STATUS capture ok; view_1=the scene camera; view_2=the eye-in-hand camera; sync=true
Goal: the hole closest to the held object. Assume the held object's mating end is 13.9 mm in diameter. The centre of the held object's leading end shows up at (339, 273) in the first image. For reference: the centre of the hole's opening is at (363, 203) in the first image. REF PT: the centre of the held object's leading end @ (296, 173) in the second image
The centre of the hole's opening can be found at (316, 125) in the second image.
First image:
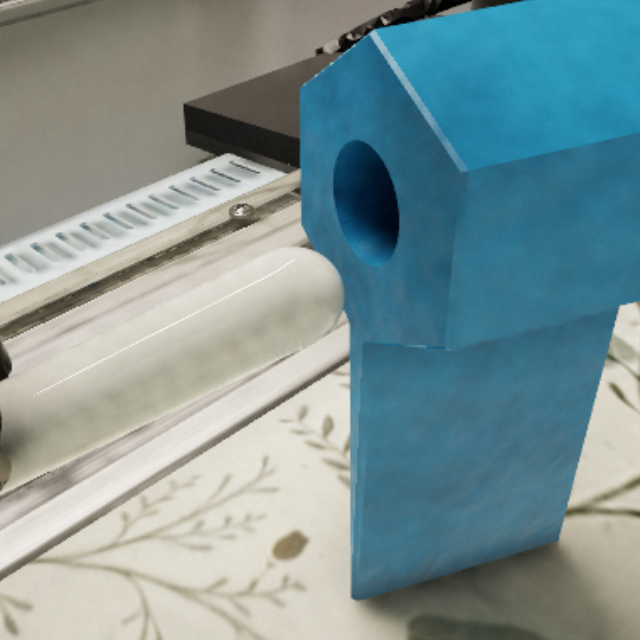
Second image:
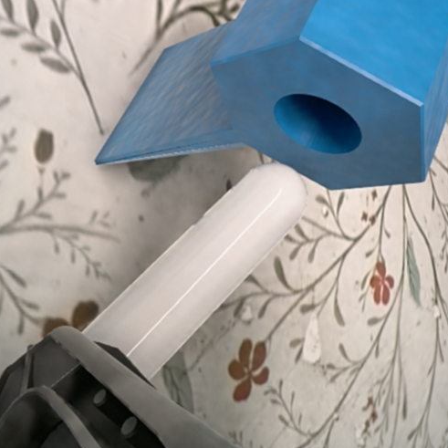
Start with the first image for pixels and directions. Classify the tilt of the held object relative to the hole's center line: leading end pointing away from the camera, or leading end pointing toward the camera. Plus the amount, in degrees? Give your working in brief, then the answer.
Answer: If it were straight, the held object would be seen about 66° from end-on
It's seen about 84° from end-on
Its tail end leans 84 - 66 = 18° away from the camera, so its leading end points toward the camera
Answer: toward, 18°
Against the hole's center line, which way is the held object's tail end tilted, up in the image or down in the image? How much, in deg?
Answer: down, 14°
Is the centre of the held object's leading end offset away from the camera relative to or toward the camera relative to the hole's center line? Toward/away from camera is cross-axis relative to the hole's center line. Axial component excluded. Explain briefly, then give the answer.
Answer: The first image: leading end at (339, 273), hole at (363, 203)
The second image: leading end at (296, 173), hole at (316, 125)
Let g be the gap along the axis, d the offset away from the first image's camera, and s the offset downward in the first image
s ≈ 8.3 mm
In the first image it looks 4.8 mm out along the axis: 0.89 g + 0.45 d - 0.02 s = 4.8
In the second image it looks 0.3 mm across the axis (right is positive): -0.99 d - 0.15 s = 0.3
Solving: g = 6.4 mm, d = -1.6 mm
Answer: toward
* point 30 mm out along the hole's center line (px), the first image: (149, 251)
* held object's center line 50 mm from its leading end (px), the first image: (11, 432)
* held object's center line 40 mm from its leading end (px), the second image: (143, 326)
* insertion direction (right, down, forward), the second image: [0.41, -0.79, 0.46]
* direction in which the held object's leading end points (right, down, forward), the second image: [0.70, -0.68, 0.22]
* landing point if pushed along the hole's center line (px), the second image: (308, 147)
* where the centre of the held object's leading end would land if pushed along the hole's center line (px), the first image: (383, 263)
